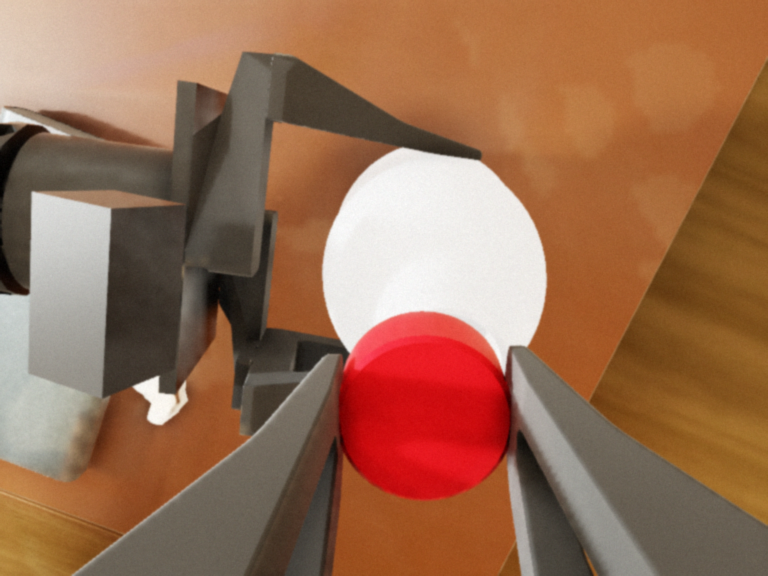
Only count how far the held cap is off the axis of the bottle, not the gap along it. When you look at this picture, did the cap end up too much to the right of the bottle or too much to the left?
left

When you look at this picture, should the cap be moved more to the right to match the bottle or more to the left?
right

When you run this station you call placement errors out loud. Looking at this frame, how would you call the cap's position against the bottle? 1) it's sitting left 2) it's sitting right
1

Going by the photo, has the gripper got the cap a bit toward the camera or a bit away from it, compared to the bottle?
A bit away from the camera, 1.6 mm.

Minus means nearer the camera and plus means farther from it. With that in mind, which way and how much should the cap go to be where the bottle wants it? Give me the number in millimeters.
-1.6 mm
